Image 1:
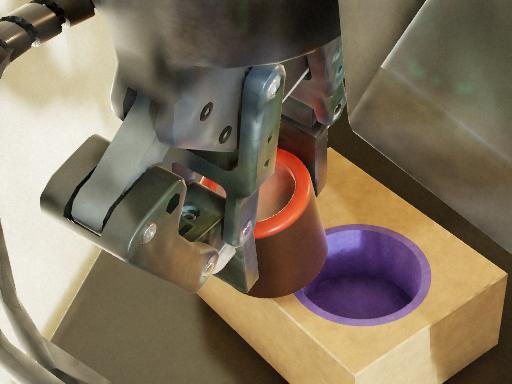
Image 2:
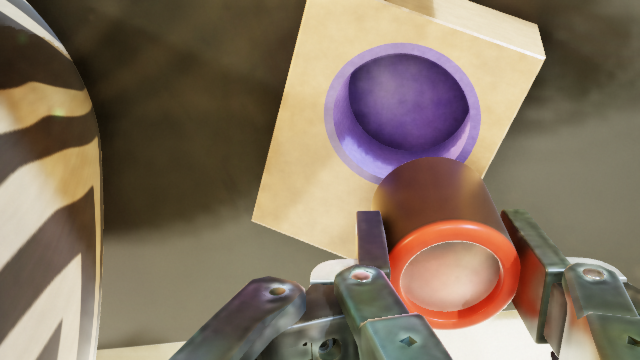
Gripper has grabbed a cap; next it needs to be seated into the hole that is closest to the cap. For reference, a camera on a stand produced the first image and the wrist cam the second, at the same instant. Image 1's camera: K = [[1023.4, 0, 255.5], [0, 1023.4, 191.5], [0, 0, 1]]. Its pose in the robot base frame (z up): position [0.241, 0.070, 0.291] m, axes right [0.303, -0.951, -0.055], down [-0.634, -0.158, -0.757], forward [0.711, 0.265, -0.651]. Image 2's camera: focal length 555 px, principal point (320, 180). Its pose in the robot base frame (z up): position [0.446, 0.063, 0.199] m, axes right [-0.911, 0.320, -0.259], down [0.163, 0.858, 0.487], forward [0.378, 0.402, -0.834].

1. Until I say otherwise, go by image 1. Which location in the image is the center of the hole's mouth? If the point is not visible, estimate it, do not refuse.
(359, 272)
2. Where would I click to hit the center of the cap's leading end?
(273, 252)
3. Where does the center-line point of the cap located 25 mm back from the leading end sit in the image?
(259, 209)
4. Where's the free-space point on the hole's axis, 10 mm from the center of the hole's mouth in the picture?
(359, 251)
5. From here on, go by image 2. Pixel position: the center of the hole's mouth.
(399, 120)
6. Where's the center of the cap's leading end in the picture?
(429, 208)
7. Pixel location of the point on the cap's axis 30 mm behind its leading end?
(444, 267)
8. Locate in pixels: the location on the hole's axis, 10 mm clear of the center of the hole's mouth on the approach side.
(395, 134)
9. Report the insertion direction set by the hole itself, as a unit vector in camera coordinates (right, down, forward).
[0.26, -0.49, 0.83]
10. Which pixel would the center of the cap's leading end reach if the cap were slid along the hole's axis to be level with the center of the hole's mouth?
(430, 200)
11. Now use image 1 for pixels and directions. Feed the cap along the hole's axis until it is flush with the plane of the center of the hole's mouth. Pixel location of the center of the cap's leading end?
(273, 262)
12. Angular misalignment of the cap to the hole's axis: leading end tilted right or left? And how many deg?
right, 8 degrees
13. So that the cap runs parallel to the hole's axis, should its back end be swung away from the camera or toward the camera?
away
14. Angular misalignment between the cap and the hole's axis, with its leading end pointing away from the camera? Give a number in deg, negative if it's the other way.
10
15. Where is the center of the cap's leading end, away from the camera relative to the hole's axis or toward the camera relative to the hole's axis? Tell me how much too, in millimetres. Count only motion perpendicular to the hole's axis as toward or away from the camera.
away, 5.8 mm
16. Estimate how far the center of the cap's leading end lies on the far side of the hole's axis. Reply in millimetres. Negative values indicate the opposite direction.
5.8
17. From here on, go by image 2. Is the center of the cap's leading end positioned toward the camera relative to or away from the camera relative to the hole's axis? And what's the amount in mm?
away, 25.7 mm
